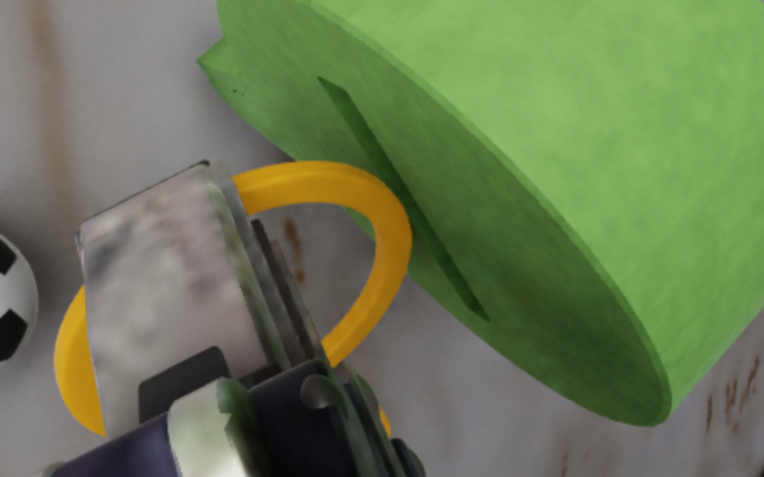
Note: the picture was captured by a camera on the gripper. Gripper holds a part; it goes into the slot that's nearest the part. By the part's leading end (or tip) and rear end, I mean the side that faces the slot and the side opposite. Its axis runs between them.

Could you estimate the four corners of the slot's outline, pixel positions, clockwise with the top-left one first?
x=315, y=74, x=345, y=89, x=494, y=327, x=466, y=306
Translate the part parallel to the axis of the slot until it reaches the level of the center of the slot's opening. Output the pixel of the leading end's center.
x=405, y=207
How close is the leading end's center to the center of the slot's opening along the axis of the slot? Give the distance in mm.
0.6 mm
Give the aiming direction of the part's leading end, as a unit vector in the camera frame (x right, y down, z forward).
[0.83, -0.56, 0.10]
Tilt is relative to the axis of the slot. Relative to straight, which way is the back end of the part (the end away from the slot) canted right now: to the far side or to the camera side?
Far side
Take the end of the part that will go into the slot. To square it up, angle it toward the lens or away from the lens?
Away from the lens
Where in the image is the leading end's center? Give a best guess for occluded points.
x=403, y=209
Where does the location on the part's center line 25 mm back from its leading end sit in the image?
x=279, y=293
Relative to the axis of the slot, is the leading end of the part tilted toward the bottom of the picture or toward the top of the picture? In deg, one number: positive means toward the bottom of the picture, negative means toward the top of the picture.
10
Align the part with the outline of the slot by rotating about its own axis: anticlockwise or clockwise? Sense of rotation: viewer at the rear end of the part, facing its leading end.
Anticlockwise
